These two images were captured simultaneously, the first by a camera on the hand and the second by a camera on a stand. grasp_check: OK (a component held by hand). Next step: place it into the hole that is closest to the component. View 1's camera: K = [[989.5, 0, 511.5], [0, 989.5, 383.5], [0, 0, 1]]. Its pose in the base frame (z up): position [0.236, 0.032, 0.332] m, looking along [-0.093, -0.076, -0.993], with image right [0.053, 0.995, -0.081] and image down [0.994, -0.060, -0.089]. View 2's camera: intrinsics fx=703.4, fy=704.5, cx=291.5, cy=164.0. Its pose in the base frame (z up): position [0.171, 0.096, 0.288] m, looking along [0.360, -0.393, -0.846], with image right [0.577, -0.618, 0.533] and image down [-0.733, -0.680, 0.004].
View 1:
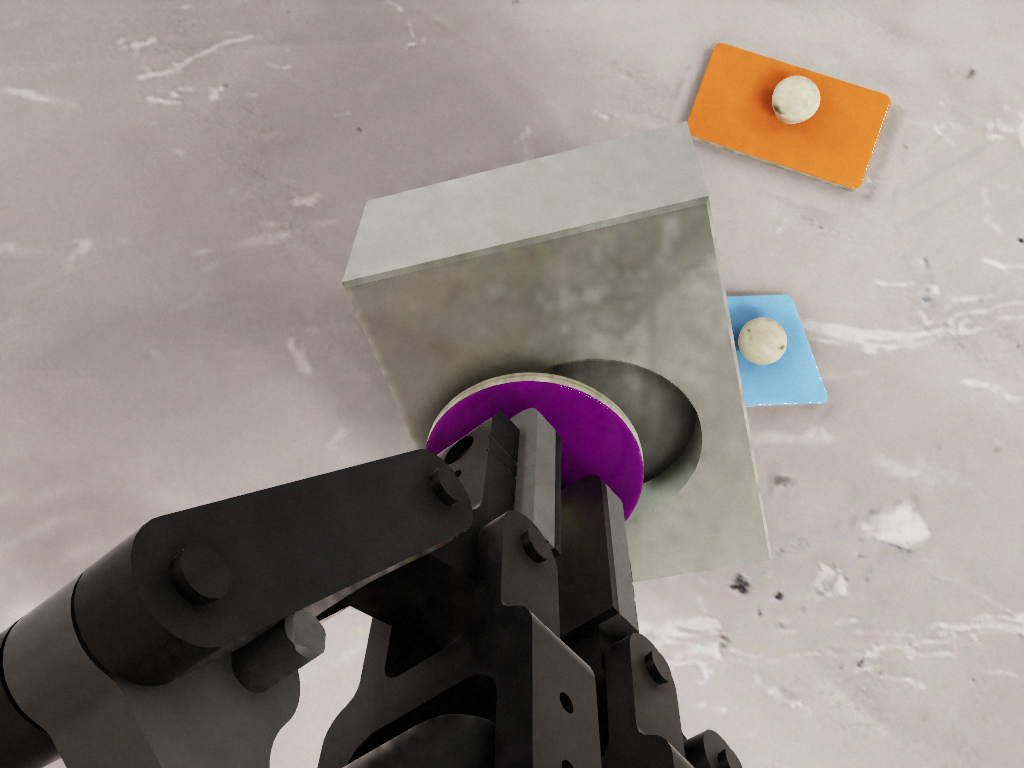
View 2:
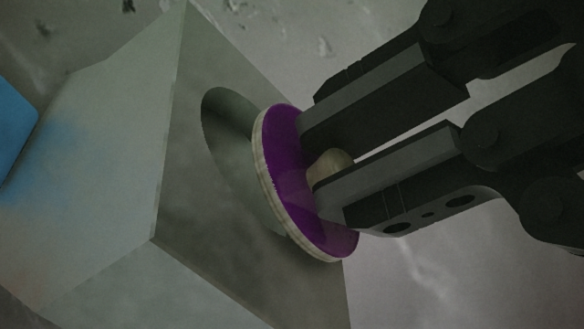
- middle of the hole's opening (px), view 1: (591, 447)
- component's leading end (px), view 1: (533, 464)
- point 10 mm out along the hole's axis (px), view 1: (593, 481)
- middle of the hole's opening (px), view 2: (260, 160)
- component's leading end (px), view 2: (303, 183)
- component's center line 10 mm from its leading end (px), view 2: (336, 167)
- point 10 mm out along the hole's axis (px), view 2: (291, 140)
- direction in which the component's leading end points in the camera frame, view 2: [-0.80, 0.40, 0.45]
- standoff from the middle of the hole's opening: 5.1 mm
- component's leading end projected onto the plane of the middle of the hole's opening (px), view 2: (288, 193)
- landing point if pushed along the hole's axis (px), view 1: (533, 446)
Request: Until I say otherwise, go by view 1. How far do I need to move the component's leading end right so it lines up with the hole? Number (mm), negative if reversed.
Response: +11.4
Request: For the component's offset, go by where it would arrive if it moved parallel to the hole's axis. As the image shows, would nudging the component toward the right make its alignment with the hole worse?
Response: No
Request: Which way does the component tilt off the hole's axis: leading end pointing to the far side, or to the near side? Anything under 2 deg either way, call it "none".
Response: far side
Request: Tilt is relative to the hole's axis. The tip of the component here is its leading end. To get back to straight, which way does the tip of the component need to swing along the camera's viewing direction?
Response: Toward the camera
